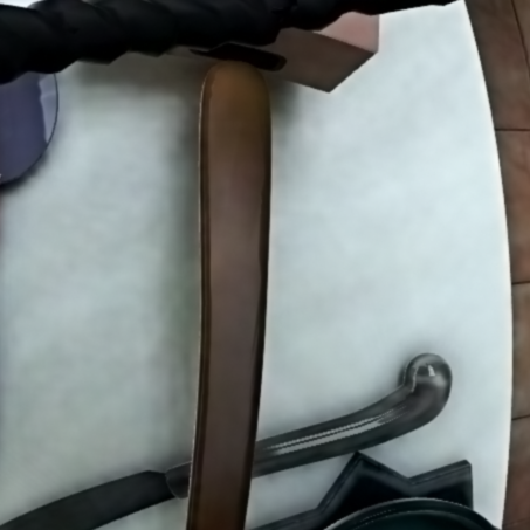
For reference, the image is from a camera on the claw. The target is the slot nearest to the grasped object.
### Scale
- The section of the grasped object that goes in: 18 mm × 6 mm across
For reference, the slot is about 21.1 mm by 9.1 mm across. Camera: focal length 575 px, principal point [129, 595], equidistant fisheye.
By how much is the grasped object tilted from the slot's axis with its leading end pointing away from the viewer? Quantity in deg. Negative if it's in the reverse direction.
1
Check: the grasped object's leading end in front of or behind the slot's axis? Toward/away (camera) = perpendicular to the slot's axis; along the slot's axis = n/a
Behind
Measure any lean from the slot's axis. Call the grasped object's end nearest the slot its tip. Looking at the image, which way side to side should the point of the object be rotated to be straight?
Right
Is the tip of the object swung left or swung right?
It's swung left.
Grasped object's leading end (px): [237, 63]
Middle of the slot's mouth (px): [237, 54]
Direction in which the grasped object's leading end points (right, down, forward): [0.05, -0.92, -0.39]
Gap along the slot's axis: 1 mm
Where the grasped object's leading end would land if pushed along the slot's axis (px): [237, 60]
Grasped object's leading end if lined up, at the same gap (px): [237, 57]
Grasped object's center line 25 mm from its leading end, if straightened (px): [227, 140]
